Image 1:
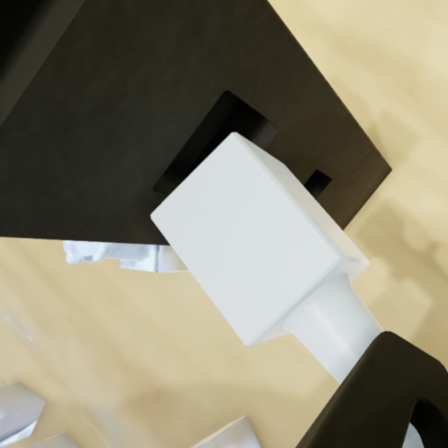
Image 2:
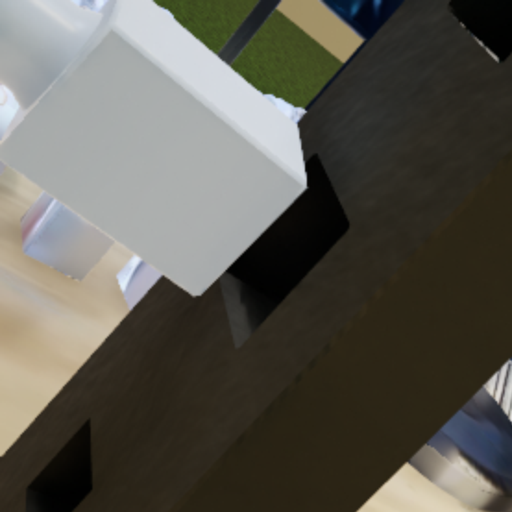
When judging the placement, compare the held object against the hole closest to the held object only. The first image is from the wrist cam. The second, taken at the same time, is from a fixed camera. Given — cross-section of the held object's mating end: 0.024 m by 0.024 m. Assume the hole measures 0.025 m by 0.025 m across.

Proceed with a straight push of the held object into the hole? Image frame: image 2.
Not yet. Swing the held object's tail end 4.1° toward the bottom of the picture and 6.5° nearer to the camera, pivoting on its leading end. Roll it 2.1° anticlockwise, as seen from its tail end. Shift the held object 2.4 mm toward the bottom of the picture and 4.3 mm nearer to the camera. Then guide it straight in.

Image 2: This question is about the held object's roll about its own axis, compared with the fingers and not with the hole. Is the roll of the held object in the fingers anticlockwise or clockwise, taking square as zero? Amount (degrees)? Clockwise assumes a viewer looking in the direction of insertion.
clockwise, 21.7°

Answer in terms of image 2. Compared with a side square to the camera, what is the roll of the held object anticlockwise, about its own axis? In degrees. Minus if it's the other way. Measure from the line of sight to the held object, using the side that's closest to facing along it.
-18.4

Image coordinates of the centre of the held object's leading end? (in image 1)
(222, 186)

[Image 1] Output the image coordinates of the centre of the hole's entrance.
(223, 156)

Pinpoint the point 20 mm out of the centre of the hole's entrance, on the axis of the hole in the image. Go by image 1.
(286, 212)

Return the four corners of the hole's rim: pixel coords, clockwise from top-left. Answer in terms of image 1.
(226, 88), (280, 128), (220, 206), (150, 190)

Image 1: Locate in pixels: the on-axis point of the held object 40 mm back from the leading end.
(338, 328)

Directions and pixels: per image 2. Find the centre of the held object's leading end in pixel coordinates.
(251, 209)

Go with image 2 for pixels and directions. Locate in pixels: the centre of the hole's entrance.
(278, 246)

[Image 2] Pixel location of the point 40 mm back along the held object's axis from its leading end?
(16, 26)

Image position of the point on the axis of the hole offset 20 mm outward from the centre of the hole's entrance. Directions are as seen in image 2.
(167, 173)

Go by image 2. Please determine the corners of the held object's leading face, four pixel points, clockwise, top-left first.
(300, 126), (310, 186), (197, 301), (201, 229)

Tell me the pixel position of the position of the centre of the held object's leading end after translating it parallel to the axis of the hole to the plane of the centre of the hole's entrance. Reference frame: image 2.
(276, 226)

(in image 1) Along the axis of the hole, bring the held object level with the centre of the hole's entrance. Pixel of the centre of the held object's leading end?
(207, 172)
